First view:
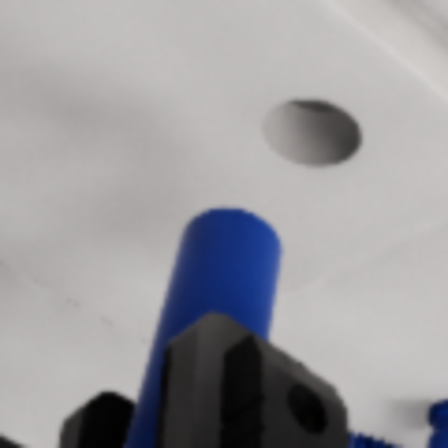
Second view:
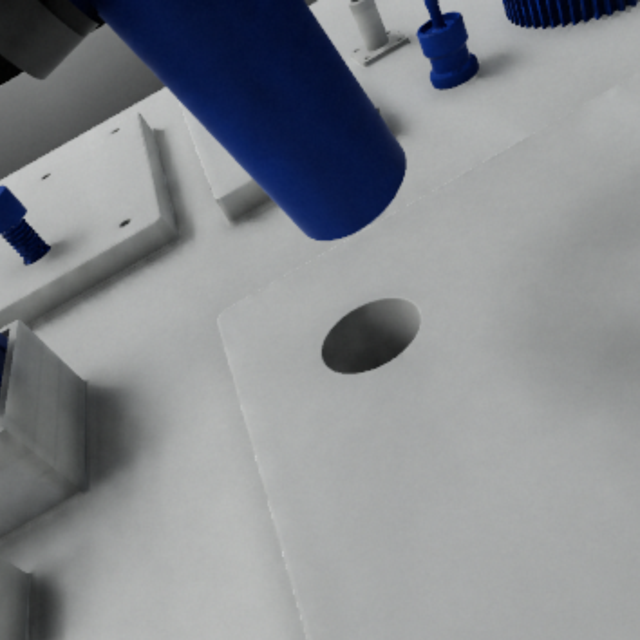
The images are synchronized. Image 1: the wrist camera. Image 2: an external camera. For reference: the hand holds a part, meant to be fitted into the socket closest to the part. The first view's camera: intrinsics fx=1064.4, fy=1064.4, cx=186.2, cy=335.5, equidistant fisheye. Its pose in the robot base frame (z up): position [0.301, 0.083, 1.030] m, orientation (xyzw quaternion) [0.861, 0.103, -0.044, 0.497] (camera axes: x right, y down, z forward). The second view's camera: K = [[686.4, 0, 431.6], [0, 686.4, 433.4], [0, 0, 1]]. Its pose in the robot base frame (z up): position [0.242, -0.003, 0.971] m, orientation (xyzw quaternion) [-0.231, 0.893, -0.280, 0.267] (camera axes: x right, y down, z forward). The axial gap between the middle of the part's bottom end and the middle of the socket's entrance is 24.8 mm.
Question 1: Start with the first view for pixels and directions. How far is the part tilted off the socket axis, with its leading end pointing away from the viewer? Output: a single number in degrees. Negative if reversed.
14.6
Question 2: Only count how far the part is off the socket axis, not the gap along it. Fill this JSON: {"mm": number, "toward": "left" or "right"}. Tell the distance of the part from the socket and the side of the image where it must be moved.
{"mm": 9.6, "toward": "right"}
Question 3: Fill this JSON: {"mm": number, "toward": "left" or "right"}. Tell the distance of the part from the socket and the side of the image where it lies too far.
{"mm": 9.6, "toward": "left"}
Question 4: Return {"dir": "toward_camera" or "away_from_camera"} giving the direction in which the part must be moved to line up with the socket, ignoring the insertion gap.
{"dir": "toward_camera"}
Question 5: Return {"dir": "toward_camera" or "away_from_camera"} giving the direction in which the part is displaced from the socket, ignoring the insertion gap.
{"dir": "away_from_camera"}
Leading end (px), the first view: (231, 246)
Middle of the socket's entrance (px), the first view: (311, 134)
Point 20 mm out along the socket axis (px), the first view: (297, 228)
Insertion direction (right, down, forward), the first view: [0.18, -0.85, 0.50]
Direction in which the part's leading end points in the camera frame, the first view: [0.16, -0.69, 0.70]
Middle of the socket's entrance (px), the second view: (370, 333)
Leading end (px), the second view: (352, 190)
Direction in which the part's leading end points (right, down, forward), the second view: [0.46, 0.41, 0.79]
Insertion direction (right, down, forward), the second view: [0.35, 0.62, 0.70]
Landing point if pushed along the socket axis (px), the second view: (423, 334)
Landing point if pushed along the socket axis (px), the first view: (253, 130)
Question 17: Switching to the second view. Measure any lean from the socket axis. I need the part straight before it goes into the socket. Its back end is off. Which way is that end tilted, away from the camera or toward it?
Toward the camera.
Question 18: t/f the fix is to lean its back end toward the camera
false
